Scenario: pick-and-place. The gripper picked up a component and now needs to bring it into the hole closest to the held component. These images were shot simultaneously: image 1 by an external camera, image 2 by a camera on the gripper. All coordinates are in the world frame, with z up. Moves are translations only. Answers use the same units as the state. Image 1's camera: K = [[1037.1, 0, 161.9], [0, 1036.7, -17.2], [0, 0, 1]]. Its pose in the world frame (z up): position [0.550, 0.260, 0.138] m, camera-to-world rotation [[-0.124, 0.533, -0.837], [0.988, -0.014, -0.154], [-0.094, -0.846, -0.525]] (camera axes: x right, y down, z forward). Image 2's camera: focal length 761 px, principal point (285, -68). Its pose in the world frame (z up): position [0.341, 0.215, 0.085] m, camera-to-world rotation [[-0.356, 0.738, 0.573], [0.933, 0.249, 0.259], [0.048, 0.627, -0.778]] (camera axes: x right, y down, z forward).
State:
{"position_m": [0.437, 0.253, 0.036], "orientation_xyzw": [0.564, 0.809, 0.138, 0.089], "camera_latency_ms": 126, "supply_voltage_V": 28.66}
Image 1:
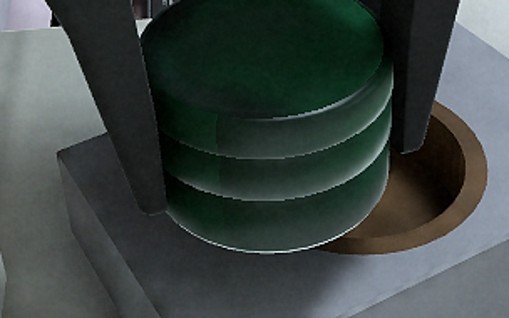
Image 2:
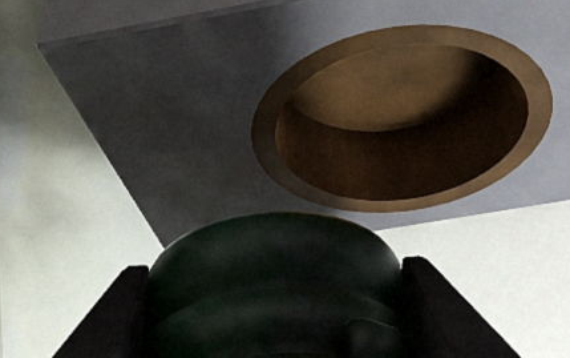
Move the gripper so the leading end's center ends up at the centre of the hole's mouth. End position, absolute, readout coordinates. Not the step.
[0.419, 0.266, 0.022]
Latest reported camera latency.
126 ms
